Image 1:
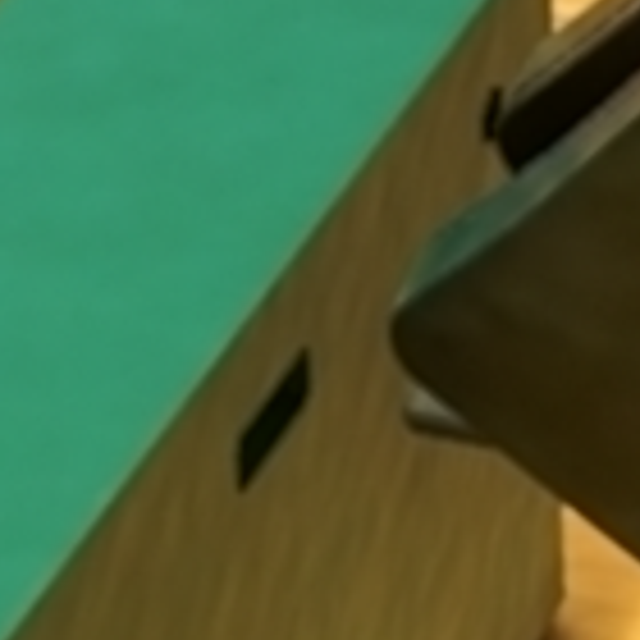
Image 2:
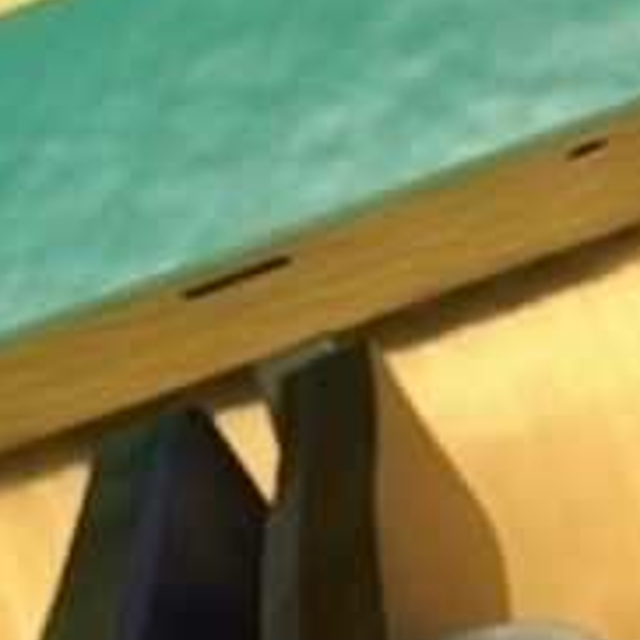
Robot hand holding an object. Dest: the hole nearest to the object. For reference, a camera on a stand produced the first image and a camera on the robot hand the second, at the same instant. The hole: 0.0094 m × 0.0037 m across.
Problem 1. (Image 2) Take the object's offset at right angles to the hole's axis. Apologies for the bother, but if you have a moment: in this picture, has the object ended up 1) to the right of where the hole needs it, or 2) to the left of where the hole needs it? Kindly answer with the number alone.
1
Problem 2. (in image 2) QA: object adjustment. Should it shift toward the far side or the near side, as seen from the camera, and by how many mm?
Far side, 3.7 mm
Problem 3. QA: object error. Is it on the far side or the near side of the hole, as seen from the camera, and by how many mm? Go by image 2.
Near side, 3.7 mm
